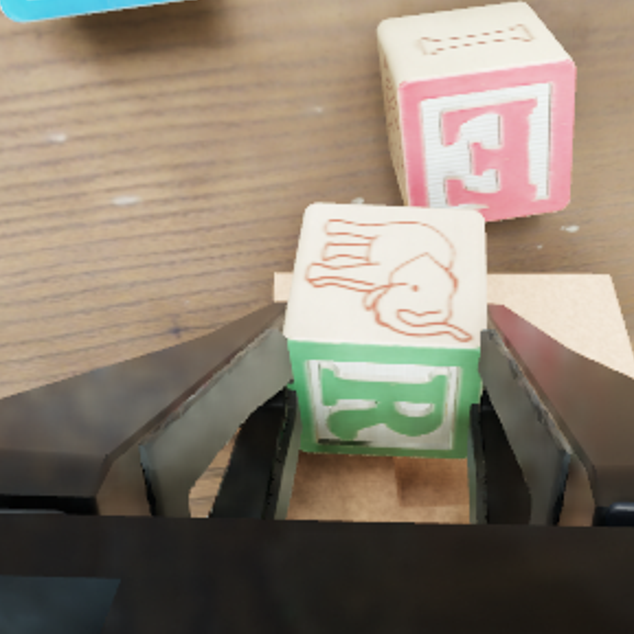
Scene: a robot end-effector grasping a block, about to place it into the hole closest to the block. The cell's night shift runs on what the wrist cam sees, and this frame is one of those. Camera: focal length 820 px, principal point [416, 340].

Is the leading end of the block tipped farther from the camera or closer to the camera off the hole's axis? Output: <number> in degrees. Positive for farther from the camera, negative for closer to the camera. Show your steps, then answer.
Leading end at [389, 386]
30 mm back along its center line: [389, 269]
If it were straight, that would be at [414, 288]
The difference has a component of 12.3 px farther from the camera
At about 5.25 px/mm, that's 12.3 / 5.25 = 2.3 mm
Its rear end leans asin(2.3 / 30) = 4° that way, so its leading end points closer to the camera
Final answer: -4
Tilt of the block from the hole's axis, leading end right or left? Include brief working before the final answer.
Leading end at [389, 386]
30 mm back along its center line: [389, 269]
If it were straight, that would be at [414, 288]
The difference has a component of 31.1 px left
At about 6.57 px/mm, that's 31.1 / 6.57 = 4.7 mm
Its rear end leans asin(4.7 / 30) = 9° that way, so its leading end points right
Final answer: right
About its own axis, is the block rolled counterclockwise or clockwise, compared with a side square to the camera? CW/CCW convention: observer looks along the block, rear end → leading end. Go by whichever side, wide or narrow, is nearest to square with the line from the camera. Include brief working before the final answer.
Across its leading end, its midline runs from [307, 382] to [471, 390]
Square to the camera, that would run from [307, 386] to [470, 386]
So it's rolled about 3° clockwise
Final answer: clockwise
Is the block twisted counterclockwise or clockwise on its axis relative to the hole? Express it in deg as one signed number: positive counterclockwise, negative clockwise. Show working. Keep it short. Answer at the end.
Across its leading end, its midline runs from [307, 382] to [471, 390]
Matched to the hole, that would run from [307, 393] to [469, 379]
So it's rolled about 9° clockwise
Final answer: -9
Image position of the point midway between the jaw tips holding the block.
[388, 339]
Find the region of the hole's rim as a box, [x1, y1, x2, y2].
[383, 358, 563, 508]
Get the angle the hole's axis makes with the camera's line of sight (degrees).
30 deg
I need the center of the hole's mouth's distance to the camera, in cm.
15.9 cm
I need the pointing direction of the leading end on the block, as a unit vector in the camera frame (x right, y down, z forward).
[-0.03, 0.64, 0.77]
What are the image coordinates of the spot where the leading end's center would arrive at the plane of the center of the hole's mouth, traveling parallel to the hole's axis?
[382, 411]
